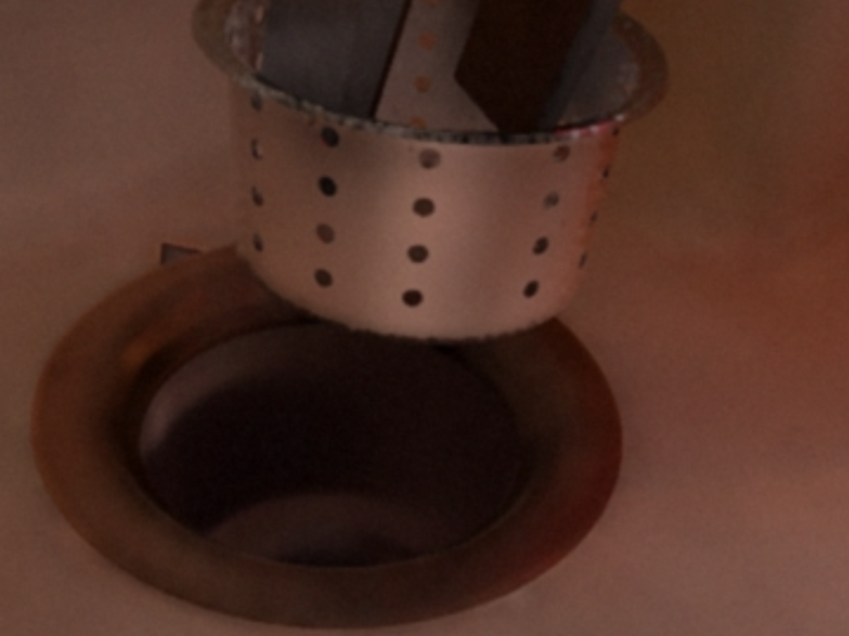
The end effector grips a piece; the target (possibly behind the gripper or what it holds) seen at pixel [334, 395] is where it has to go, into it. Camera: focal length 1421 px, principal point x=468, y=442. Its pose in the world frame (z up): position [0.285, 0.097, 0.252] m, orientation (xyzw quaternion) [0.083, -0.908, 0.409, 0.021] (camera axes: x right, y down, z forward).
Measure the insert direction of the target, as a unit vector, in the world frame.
[0.00, 0.00, -1.00]

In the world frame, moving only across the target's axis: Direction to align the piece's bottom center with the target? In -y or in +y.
+y

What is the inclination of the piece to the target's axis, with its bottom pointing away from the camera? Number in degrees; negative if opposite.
-4.7

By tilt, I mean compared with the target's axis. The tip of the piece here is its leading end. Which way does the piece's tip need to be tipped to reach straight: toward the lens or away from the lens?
Away from the lens, by 4.7°.

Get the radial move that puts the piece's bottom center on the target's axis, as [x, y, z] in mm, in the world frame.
[11.3, 6.5, 0.0]

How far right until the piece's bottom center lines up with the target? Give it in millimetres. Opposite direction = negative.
-12

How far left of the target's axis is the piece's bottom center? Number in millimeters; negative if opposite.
-12

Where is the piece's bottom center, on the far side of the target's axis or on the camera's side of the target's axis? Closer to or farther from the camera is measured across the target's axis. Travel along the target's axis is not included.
far side

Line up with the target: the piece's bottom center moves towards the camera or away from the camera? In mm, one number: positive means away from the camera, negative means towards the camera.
-5
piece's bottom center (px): x=409, y=254
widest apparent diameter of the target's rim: 470 px
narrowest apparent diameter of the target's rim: 302 px
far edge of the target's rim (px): x=347, y=261
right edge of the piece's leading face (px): x=579, y=271
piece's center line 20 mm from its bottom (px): x=421, y=154
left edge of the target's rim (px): x=96, y=377
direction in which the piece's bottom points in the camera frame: [-0.12, 0.79, 0.60]
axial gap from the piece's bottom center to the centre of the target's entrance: 31 mm
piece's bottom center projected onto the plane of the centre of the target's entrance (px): x=397, y=384
